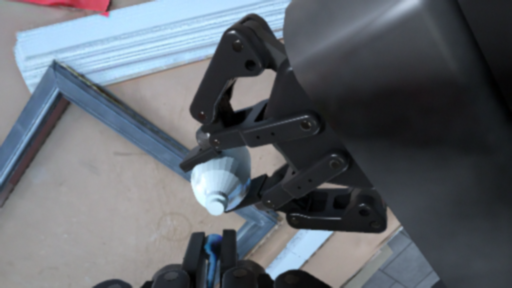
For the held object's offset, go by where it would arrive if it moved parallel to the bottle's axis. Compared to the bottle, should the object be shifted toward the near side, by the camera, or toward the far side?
Toward the near side, 9 mm.
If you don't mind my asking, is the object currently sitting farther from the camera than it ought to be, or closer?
farther
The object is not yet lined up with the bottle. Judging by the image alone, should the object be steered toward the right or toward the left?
Toward the left
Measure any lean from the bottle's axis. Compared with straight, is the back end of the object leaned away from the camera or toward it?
Toward the camera
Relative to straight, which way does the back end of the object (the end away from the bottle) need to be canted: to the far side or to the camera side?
Far side
